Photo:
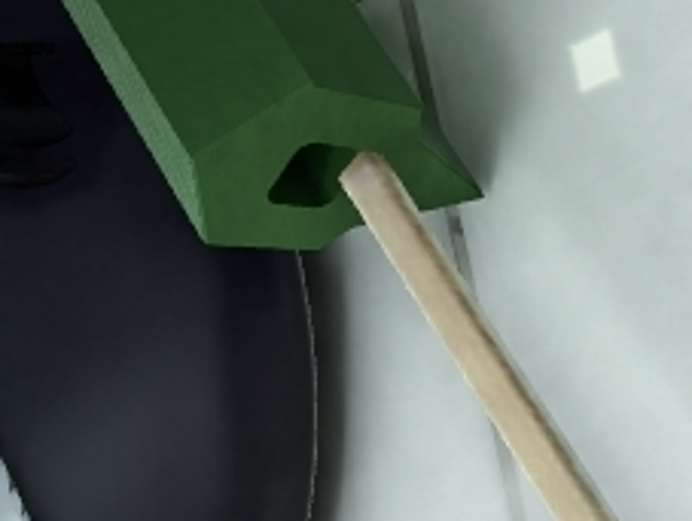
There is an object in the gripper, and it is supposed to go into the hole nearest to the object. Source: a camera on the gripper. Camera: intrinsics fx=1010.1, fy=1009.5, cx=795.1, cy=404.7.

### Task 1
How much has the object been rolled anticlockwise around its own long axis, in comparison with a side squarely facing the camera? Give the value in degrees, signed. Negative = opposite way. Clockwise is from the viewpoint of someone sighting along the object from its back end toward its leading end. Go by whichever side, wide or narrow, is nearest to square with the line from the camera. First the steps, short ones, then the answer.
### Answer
Across its leading end, its midline runs from (348, 183) to (375, 152)
Square to the camera, that would run from (341, 178) to (382, 157)
So it's rolled about 32° anticlockwise
=> 32
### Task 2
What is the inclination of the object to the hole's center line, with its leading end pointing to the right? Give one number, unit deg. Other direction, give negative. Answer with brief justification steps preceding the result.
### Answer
Leading end at (361, 168)
30 mm back along its center line: (486, 362)
If it were straight, that would be at (487, 362)
The difference has a component of 0.4 px to the left
At about 8.96 px/mm, that's 0.4 / 8.96 = 0.0 mm
Its back end leans asin(0.0 / 30) = 0° that way
=> 0
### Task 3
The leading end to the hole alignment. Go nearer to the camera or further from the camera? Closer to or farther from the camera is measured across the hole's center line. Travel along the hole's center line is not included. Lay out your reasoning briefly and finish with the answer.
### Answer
Leading end at (361, 168), hole at (316, 176)
Gap along the axis ≈ 4.4 mm
Pushed straight in, it lands at (344, 141)
Its miss has a component of 18.9 px nearer to the camera
Scale that way ≈ 5.24 px/mm
Offset = 18.9 / 5.24 = 3.6 mm
=> further
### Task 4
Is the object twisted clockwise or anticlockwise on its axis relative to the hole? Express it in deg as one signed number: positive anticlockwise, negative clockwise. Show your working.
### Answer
Across its leading end, its midline runs from (348, 183) to (375, 152)
Matched to the hole, that would run from (350, 183) to (373, 152)
So it's rolled about 6° clockwise
=> -6
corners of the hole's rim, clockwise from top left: (303, 140), (369, 150), (327, 209), (260, 202)
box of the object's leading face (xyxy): [338, 151, 384, 184]
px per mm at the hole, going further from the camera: 5.1
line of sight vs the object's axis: 55 degrees
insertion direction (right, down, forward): [-0.57, -0.79, 0.21]
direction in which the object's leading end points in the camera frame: [-0.57, -0.79, 0.21]
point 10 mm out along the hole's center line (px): (354, 237)
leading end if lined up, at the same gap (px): (332, 203)
